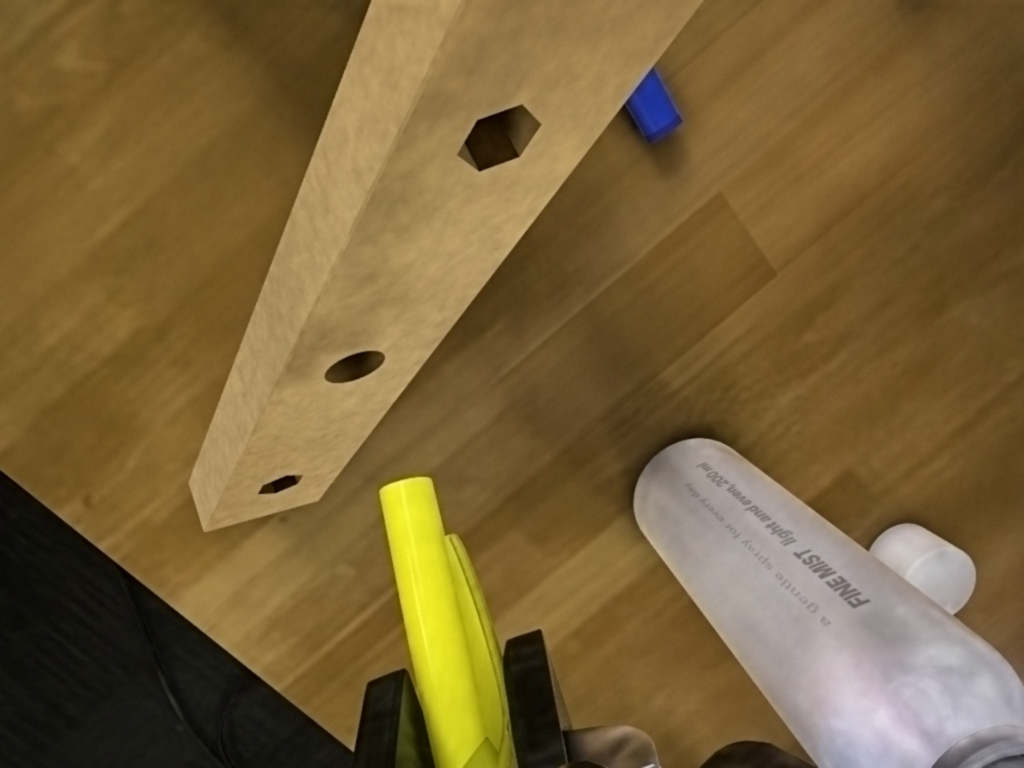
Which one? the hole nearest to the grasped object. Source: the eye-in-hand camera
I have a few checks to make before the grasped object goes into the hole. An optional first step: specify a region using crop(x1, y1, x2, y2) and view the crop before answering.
crop(180, 240, 650, 710)
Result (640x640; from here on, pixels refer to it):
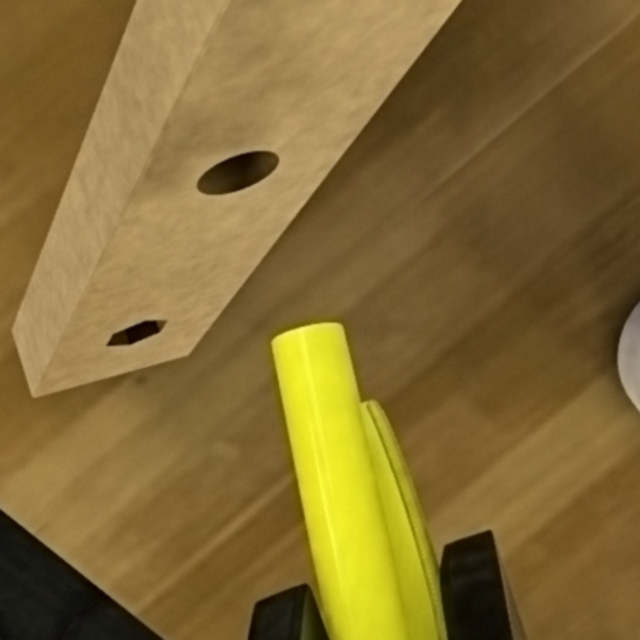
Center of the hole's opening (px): (238, 173)
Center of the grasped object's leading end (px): (306, 333)
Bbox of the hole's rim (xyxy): [196, 150, 279, 194]
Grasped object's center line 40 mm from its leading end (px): (370, 617)
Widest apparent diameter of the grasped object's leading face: 73 px
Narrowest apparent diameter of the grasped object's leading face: 16 px
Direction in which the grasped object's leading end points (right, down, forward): [-0.26, -0.91, 0.31]
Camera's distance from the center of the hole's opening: 16.6 cm
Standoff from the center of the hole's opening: 31.0 mm
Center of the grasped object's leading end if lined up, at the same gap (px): (307, 345)
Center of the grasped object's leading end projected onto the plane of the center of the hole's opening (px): (234, 154)

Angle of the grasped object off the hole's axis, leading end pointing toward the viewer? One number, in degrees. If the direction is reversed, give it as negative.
1

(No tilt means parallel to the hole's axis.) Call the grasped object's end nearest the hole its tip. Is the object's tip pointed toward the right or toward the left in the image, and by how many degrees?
Toward the right, 9°

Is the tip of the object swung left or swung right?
It's swung right.

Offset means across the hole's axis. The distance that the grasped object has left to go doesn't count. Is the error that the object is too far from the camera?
No

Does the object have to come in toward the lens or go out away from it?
out
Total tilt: 9°
